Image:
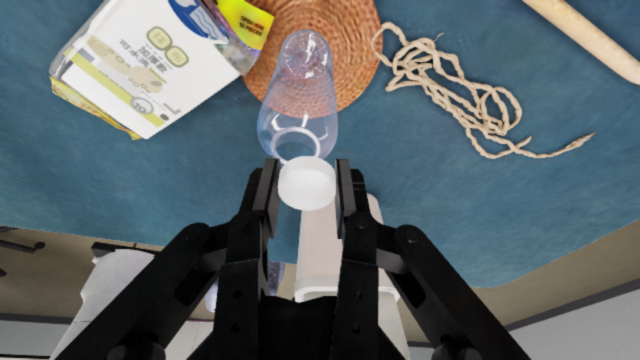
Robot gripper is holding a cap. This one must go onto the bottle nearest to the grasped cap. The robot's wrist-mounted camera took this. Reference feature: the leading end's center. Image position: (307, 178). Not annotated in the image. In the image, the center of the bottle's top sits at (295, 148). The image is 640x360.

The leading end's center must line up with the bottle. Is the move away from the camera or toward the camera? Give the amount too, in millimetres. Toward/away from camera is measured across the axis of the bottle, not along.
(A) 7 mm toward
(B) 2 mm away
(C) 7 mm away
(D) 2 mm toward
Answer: D

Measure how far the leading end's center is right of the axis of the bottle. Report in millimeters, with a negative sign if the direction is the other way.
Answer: 8

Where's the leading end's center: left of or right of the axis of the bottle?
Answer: Right

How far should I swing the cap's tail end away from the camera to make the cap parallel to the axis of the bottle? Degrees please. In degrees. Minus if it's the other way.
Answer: 2

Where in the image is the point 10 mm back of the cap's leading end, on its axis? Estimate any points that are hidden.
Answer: (307, 191)

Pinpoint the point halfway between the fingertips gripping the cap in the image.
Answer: (307, 178)

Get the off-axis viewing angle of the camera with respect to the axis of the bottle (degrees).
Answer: 38°

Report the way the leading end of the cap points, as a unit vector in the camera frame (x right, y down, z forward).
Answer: [0.00, -0.68, 0.73]

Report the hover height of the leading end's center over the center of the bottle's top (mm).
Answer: 23 mm

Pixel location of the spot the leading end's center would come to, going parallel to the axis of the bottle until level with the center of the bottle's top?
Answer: (309, 152)

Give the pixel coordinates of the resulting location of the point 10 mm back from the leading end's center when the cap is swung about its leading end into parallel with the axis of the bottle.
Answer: (307, 191)
